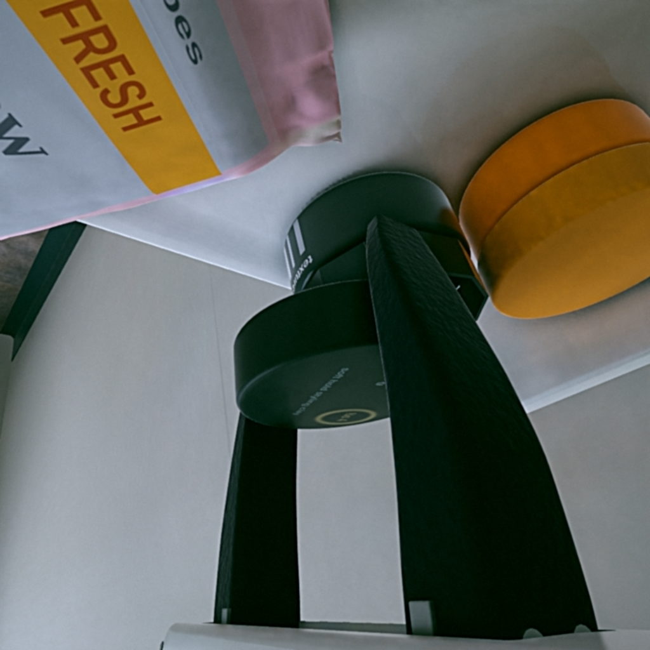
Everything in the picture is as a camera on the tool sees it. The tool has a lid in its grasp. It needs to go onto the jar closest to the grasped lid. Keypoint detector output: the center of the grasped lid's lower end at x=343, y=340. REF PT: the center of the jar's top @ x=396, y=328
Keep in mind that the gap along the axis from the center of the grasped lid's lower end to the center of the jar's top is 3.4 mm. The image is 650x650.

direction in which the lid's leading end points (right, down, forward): [-0.14, -0.87, 0.48]
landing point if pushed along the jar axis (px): x=340, y=331
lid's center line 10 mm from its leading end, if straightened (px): x=350, y=366

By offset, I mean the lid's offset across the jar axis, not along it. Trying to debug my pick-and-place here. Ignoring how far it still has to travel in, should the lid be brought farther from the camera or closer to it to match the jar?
Farther

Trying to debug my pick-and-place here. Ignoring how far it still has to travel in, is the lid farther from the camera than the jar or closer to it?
Closer
